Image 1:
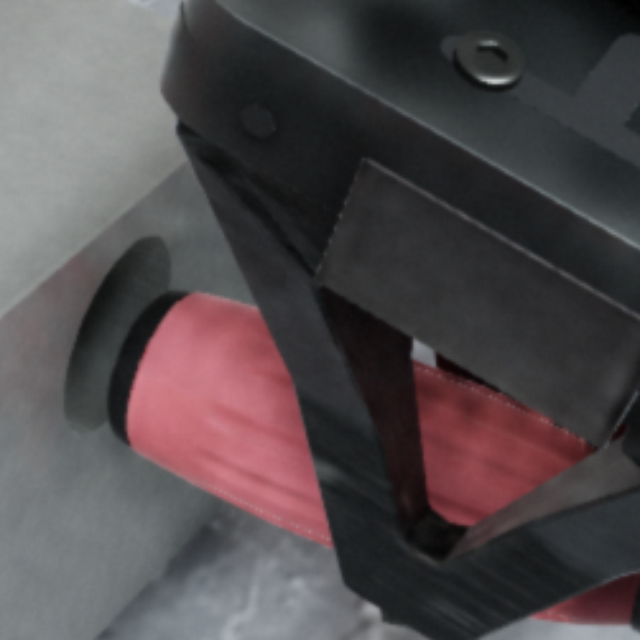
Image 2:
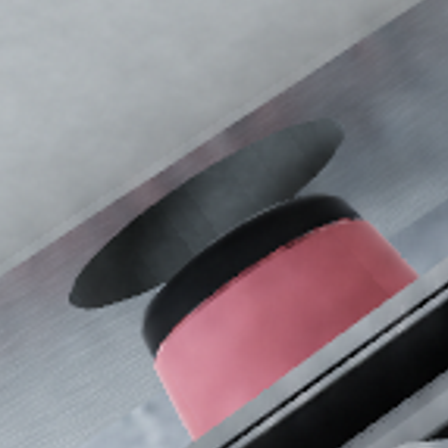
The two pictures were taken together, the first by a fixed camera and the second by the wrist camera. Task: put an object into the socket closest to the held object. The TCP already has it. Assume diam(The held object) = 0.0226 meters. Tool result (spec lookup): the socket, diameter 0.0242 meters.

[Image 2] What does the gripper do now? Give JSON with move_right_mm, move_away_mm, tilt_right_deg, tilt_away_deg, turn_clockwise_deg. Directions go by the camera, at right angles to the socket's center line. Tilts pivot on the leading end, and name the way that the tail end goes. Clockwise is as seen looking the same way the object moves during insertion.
{"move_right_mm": 0.2, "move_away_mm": -2.1, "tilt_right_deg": -1, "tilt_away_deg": 1, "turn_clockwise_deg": 0}
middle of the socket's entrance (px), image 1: [118, 335]
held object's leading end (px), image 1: [134, 358]
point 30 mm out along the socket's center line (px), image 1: [354, 433]
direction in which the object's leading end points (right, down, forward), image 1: [-0.86, -0.34, 0.39]
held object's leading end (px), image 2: [230, 248]
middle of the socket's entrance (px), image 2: [210, 215]
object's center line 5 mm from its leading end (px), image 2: [267, 300]
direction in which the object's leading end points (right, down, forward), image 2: [-0.59, -0.80, 0.12]
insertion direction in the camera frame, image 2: [-0.58, -0.81, 0.11]
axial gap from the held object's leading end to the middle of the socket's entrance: 2.5 mm
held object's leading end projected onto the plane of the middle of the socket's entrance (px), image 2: [211, 222]
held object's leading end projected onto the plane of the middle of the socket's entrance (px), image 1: [115, 350]
